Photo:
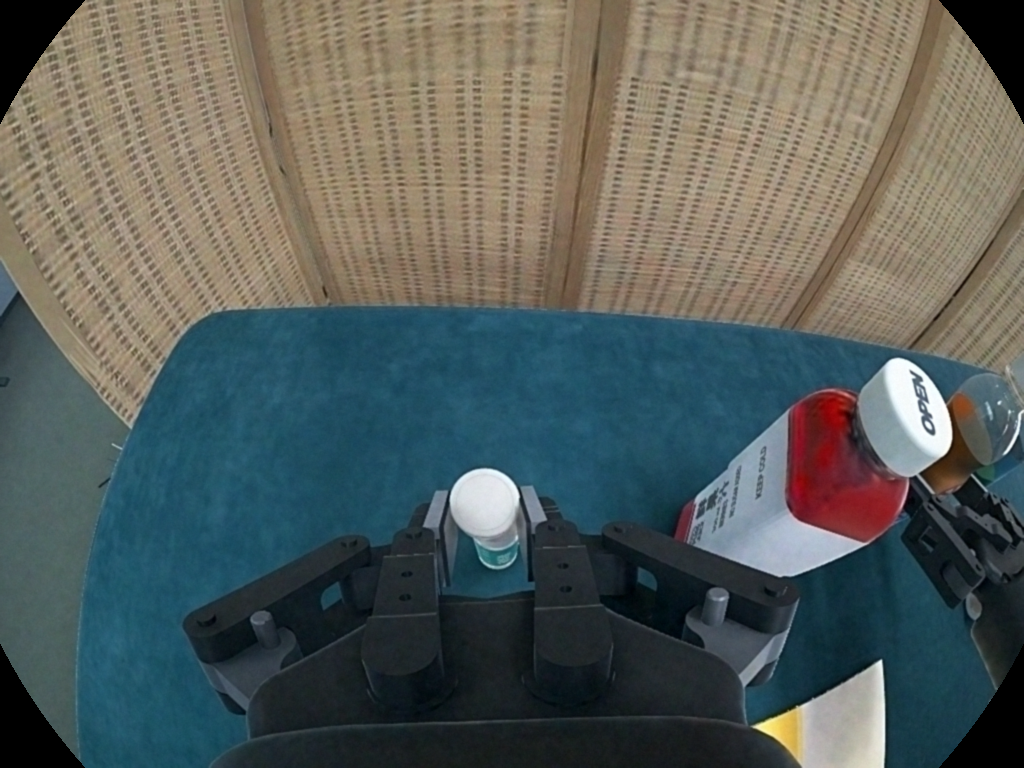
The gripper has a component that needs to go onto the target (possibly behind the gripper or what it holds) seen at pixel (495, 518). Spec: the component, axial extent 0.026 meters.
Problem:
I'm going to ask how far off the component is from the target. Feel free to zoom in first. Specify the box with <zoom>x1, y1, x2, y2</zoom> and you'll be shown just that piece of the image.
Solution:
<zoom>410, 430, 540, 560</zoom>
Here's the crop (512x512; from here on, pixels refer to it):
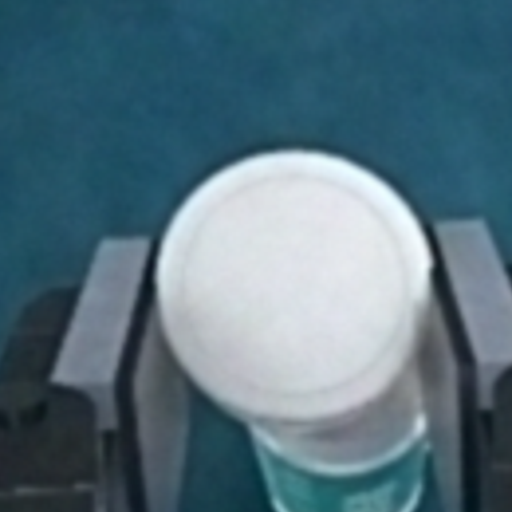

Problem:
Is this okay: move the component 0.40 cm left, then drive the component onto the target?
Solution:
No. That move goes the wrong way. Swing the component's back end 10° farther from the camera, pivoting on its lower end. Move the component 0.40 cm right. Then guide it straight on.
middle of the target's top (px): [337, 348]
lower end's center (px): [296, 317]
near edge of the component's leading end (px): [309, 434]
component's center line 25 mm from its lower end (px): [294, 286]
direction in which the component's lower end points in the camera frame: [-0.06, 0.42, 0.91]
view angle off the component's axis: 7°
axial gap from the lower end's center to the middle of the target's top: 1.29 cm
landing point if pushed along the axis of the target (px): [301, 348]
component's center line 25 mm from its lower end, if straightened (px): [284, 240]
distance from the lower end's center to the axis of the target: 0.40 cm
